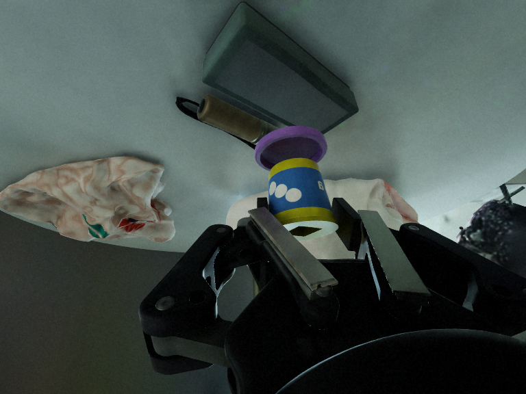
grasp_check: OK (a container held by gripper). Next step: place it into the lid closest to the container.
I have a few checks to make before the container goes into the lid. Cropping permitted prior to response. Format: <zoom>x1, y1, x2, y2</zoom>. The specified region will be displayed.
<zoom>220, 80, 380, 240</zoom>
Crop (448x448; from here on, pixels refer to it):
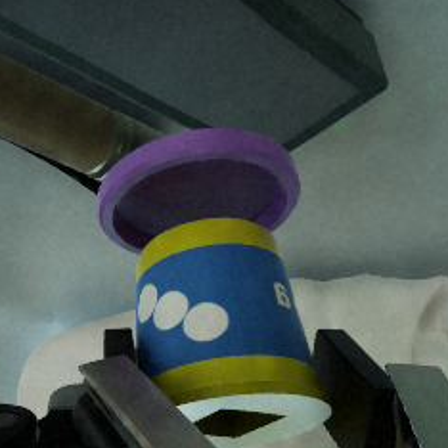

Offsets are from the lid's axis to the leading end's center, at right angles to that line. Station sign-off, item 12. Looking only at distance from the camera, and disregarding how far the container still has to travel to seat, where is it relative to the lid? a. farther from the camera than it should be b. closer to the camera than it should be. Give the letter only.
a

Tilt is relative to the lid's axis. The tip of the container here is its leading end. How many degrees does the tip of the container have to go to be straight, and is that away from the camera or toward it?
2°, toward the camera

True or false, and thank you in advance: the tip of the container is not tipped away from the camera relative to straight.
False
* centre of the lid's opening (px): [198, 212]
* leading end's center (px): [206, 256]
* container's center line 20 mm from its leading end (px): [215, 323]
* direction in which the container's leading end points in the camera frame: [-0.06, -0.91, 0.42]
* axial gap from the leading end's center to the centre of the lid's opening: 5.7 mm
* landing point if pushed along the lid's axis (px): [203, 237]
